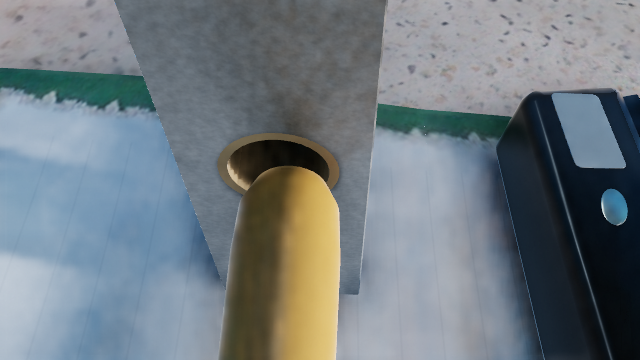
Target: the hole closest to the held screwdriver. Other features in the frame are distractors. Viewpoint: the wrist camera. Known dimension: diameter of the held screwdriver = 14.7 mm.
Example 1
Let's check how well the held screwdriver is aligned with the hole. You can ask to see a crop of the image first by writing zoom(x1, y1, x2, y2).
zoom(120, 30, 450, 360)
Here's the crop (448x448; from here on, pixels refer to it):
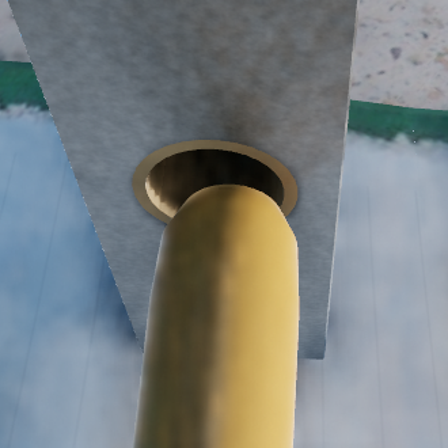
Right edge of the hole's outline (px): (284, 197)

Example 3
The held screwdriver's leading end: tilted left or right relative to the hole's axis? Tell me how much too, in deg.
0°

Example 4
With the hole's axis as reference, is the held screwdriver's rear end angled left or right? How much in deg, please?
0°
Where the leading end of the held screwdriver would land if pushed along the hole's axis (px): (233, 189)

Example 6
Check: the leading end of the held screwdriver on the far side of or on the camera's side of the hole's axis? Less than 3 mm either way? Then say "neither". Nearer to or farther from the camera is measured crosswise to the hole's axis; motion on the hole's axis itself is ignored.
neither

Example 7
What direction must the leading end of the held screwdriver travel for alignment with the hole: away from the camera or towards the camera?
Away
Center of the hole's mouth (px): (215, 192)
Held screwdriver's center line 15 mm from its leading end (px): (222, 328)
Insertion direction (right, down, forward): [0.03, -0.83, 0.56]
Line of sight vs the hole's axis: 55°
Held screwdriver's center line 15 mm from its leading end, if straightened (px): (222, 339)
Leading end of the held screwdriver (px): (232, 213)
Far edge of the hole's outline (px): (212, 228)

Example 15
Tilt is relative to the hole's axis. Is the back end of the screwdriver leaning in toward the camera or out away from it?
toward
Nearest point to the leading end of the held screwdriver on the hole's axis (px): (213, 215)
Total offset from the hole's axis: 2.2 mm
